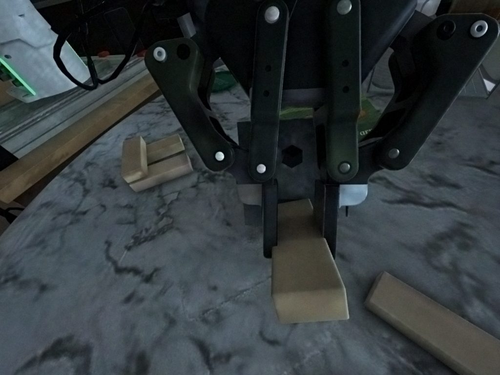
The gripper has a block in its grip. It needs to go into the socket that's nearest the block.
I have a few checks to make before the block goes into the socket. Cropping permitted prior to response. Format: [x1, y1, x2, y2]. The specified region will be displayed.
[240, 150, 420, 330]
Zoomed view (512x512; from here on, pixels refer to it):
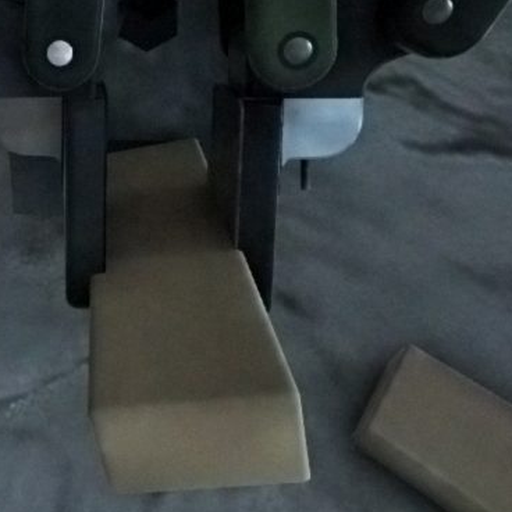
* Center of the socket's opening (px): (146, 169)
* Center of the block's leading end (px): (148, 172)
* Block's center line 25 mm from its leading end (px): (159, 227)
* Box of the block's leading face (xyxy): [92, 136, 206, 206]
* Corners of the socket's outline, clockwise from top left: (92, 138), (202, 142), (200, 199), (94, 194)
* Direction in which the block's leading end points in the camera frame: [0.11, -0.35, 0.93]
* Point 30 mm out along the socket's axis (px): (141, 233)
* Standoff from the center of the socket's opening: 0.0017 m
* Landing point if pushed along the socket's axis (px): (149, 169)

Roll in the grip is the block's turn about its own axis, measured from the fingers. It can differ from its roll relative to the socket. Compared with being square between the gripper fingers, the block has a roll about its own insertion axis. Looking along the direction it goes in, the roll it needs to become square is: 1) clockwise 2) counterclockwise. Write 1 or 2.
1

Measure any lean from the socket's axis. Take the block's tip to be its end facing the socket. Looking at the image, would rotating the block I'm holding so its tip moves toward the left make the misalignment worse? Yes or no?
Yes

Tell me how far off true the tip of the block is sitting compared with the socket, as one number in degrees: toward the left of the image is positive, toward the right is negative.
6°

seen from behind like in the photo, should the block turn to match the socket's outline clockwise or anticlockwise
clockwise

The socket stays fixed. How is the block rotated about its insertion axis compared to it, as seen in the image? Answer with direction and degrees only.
counterclockwise 11 degrees
